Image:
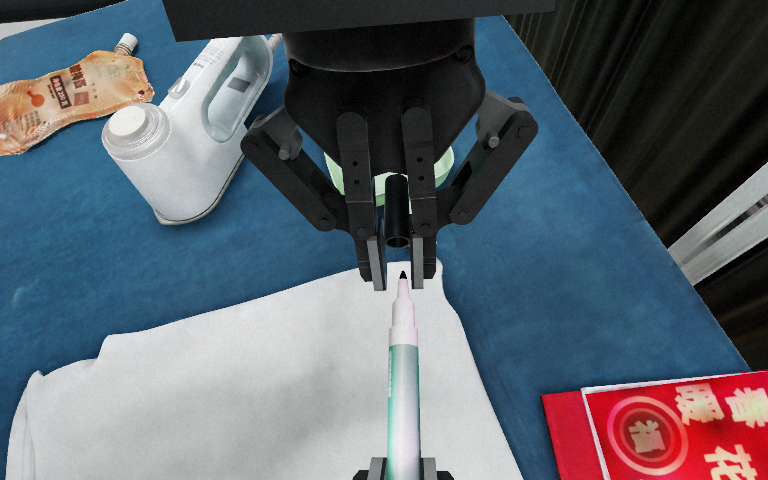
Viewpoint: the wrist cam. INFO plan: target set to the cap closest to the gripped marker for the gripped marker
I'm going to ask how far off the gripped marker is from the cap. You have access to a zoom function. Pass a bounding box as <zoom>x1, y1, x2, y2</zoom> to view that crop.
<zoom>360, 220, 490, 350</zoom>
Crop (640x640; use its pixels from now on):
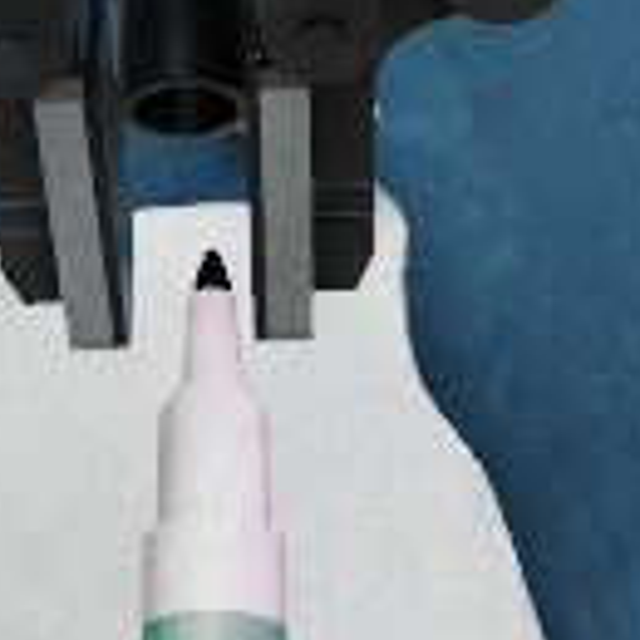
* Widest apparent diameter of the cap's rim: 106 px
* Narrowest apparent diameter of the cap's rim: 47 px
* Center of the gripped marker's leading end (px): (212, 251)
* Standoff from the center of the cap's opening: 19.0 mm
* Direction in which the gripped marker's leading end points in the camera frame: [0.02, -0.84, 0.54]
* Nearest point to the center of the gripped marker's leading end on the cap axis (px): (188, 261)

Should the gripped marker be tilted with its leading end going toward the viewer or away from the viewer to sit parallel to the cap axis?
Toward

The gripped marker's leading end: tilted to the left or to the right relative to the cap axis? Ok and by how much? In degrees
1 degree right
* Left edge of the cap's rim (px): (131, 112)

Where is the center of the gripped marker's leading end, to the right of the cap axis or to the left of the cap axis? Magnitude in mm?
2.7 mm right

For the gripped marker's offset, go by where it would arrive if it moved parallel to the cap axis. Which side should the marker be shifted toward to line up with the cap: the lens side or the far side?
the far side

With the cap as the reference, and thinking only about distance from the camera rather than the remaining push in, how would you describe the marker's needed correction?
Further from the camera
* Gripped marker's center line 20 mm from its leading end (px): (212, 416)
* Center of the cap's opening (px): (185, 111)
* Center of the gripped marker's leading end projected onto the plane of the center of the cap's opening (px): (208, 100)
